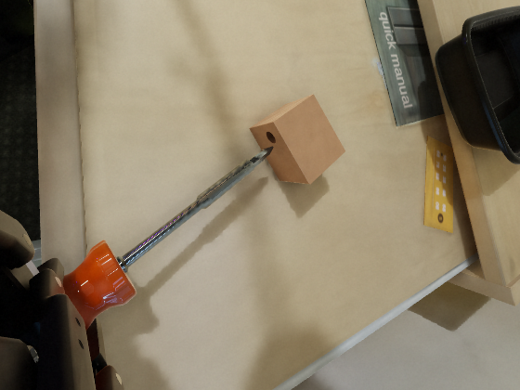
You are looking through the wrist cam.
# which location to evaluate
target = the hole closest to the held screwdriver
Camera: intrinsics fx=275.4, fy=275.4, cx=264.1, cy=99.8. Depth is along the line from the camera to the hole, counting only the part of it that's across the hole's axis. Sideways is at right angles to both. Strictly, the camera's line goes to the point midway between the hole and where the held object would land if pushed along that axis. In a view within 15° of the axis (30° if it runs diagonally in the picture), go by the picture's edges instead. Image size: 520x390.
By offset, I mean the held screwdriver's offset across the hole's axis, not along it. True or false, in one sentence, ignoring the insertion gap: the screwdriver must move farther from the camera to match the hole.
True, it must move farther from the camera.
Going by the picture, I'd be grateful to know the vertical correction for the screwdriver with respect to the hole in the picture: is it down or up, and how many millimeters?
Up, 6 mm
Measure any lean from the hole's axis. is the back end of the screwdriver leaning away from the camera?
no
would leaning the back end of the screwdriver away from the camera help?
yes
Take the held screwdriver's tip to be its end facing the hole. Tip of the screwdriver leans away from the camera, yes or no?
Yes
